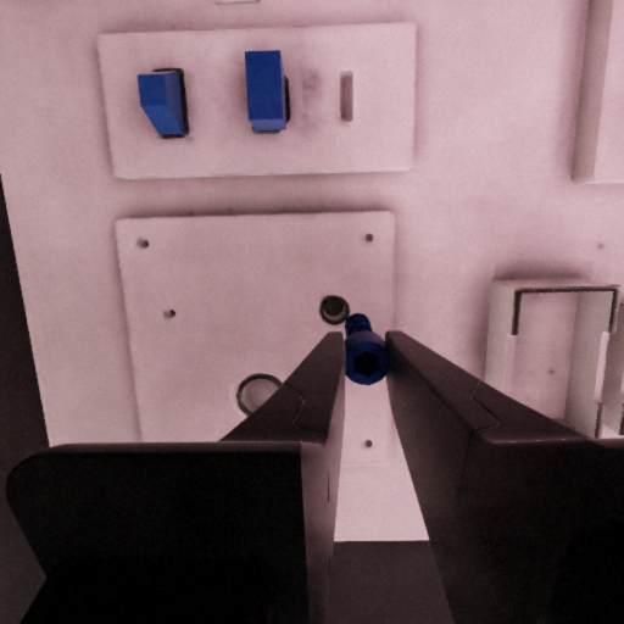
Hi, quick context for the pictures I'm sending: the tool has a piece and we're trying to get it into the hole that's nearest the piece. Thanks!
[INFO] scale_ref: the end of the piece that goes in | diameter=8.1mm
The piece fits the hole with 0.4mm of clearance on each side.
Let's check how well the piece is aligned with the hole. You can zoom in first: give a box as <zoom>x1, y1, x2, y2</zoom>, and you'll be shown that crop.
<zoom>260, 250, 390, 380</zoom>
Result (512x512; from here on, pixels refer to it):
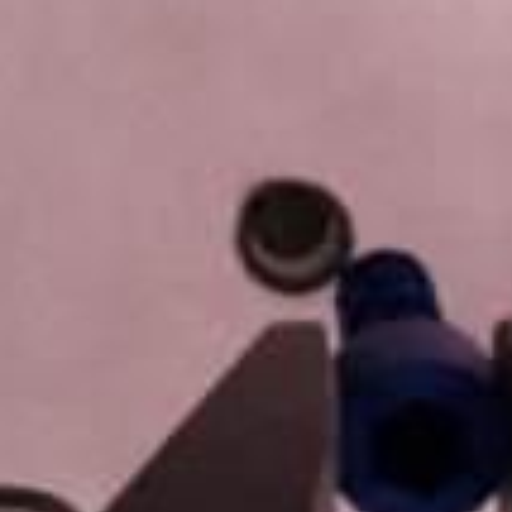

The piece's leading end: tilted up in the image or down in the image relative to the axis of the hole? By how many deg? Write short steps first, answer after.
Leading end at (383, 292)
20 mm back along its center line: (407, 396)
If it were straight, that would be at (411, 359)
The difference has a component of 37.6 px down in the image
At about 13.6 px/mm, that's 37.6 / 13.6 = 2.8 mm
Its rear end leans asin(2.8 / 20) = 8° that way, so its leading end points up in the image
Final answer: Up, 8°

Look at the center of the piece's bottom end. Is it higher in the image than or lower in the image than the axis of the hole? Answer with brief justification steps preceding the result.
Leading end at (383, 292), hole at (292, 237)
Gap along the axis ≈ 34.2 mm
Pushed straight in, it lands at (351, 215)
Its miss has a component of 22.4 px up in the image
Scale that way ≈ 9.36 px/mm
Offset = 22.4 / 9.36 = 2.4 mm
Final answer: Higher
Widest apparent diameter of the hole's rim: 85 px
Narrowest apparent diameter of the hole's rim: 82 px
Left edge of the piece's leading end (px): (333, 292)
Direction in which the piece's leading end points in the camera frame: [0.02, -0.34, 0.94]
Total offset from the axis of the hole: 6.5 mm
